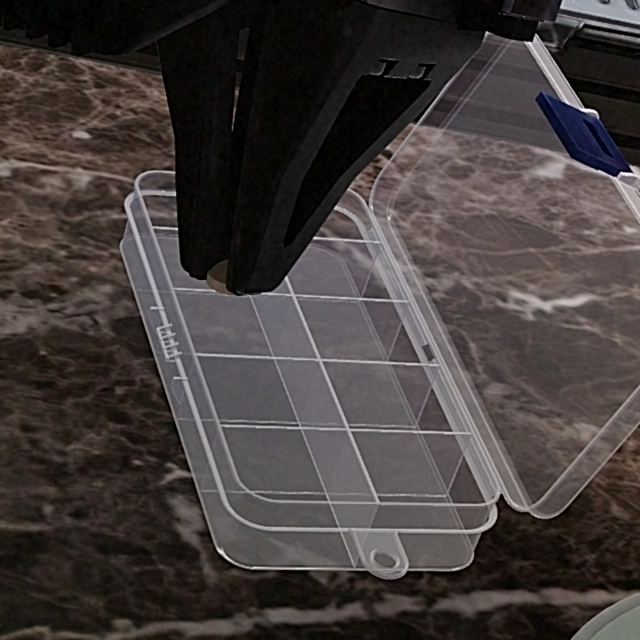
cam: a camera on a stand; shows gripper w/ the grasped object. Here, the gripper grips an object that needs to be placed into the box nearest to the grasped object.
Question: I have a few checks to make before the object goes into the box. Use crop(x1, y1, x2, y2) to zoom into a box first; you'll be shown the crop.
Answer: crop(70, 170, 380, 480)
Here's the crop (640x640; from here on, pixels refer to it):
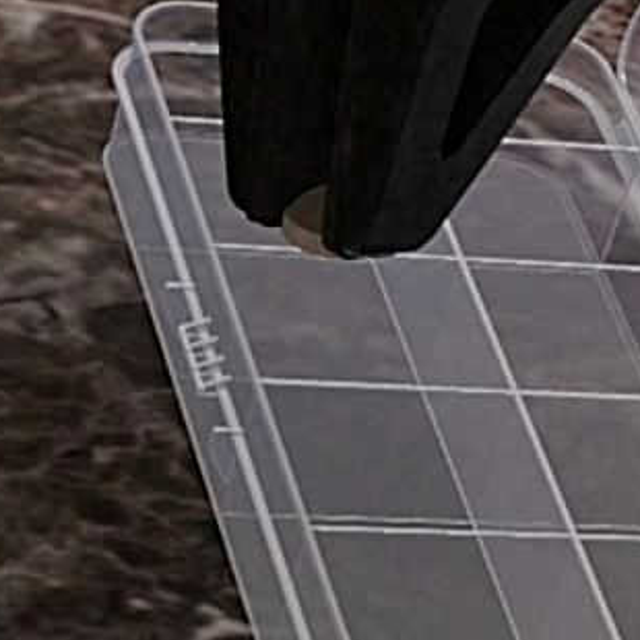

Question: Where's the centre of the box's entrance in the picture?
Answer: (361, 317)

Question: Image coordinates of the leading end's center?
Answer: (331, 243)

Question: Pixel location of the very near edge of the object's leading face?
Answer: (323, 268)

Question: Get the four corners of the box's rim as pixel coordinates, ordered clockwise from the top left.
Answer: (213, 246), (459, 260), (512, 389), (259, 378)

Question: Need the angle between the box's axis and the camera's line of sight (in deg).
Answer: 55

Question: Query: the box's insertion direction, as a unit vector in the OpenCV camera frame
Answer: [-0.26, 0.79, 0.56]

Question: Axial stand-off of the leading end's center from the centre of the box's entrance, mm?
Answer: 5 mm

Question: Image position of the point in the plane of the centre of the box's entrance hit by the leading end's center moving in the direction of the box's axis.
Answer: (321, 276)

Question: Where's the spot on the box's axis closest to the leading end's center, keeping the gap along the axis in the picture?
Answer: (372, 284)

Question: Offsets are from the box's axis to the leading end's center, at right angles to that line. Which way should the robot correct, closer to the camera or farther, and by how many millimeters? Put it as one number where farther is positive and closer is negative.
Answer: -6 mm

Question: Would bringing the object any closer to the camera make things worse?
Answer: No

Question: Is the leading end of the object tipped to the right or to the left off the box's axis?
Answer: Right

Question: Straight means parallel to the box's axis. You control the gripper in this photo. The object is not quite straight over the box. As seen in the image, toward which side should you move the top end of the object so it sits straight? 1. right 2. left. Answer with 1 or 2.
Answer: 1
